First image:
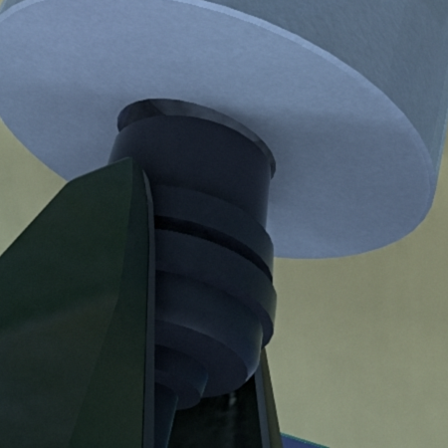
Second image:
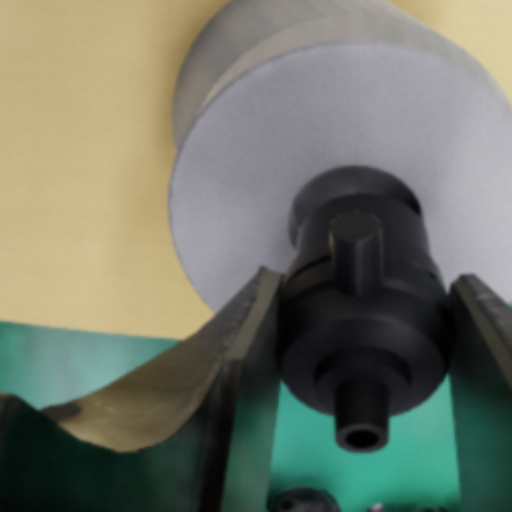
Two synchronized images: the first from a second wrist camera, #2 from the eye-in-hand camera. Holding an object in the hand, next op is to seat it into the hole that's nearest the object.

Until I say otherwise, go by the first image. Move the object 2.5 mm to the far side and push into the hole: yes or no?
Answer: No. Tilt the object's tail end 7 deg left and 7 deg to the far side, pivoting on its leading end. Then make that move, and slide it straight in.
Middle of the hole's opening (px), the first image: [195, 147]
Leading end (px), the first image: [190, 164]
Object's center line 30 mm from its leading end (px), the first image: [158, 323]
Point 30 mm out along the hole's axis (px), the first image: [140, 300]
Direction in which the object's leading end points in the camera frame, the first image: [0.17, -0.76, 0.63]
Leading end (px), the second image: [363, 245]
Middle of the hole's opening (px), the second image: [355, 227]
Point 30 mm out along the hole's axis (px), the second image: [352, 306]
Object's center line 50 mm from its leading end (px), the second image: [361, 437]
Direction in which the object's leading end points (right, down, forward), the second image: [0.06, -0.50, 0.86]
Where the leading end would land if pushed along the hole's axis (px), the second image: [363, 234]
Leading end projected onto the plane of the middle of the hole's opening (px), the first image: [198, 141]
